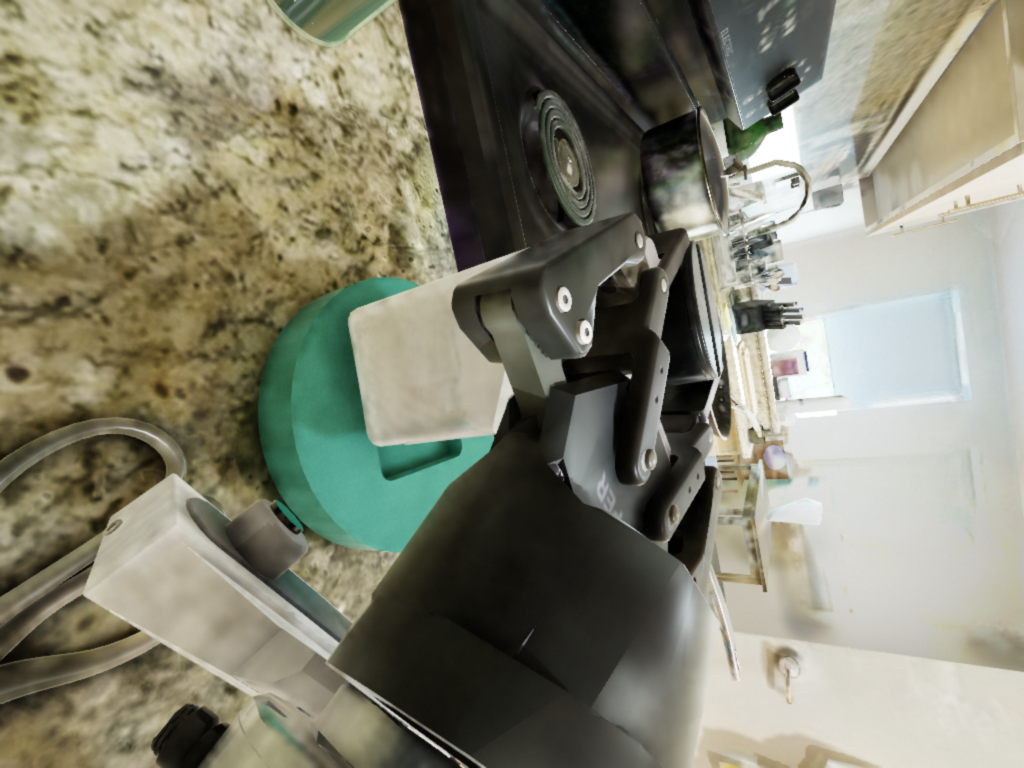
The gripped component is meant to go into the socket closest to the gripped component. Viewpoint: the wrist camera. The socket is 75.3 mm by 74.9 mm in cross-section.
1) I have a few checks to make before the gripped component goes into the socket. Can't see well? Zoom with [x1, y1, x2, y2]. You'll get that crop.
[200, 140, 820, 760]
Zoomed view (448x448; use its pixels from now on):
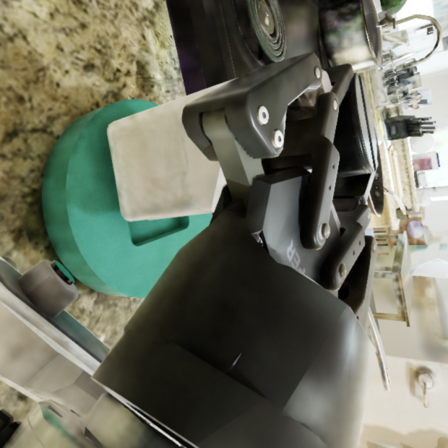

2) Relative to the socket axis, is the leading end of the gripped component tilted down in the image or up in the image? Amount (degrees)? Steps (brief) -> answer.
Leading end at (148, 170)
50 mm back along its center line: (197, 159)
If it were straight, that would be at (196, 160)
The difference has a component of 1.4 px up in the image
At about 1.36 px/mm, that's 1.4 / 1.36 = 1.0 mm
Its rear end leans asin(1.0 / 50) = 1° that way, so its leading end points down in the image
Final answer: 1° down

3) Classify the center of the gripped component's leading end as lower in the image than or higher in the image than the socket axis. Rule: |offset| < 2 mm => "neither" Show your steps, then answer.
Leading end at (148, 170), socket at (157, 195)
Gap along the axis ≈ 12.6 mm
Pushed straight in, it lands at (137, 172)
Its miss has a component of 26.0 px up in the image
Scale that way ≈ 1.17 px/mm
Offset = 26.0 / 1.17 = 22.2 mm
Final answer: higher

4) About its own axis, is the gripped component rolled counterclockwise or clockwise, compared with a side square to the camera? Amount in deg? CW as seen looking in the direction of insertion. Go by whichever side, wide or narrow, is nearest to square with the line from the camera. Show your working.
Across its leading end, its midline runs from (140, 126) to (155, 213)
Square to the camera, that would run from (137, 126) to (158, 212)
So it's rolled about 5° clockwise
Final answer: 5° clockwise

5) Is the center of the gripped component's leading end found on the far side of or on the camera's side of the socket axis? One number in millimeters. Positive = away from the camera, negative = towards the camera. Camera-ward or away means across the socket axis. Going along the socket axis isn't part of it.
-19.0

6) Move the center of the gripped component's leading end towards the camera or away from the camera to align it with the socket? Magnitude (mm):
19.0 mm away
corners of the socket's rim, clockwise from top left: (116, 155), (177, 151), (190, 227), (132, 249)
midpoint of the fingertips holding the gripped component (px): (349, 116)
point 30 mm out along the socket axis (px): (183, 191)
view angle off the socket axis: 46°
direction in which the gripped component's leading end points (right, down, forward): [-0.84, 0.15, 0.52]
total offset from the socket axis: 29.3 mm
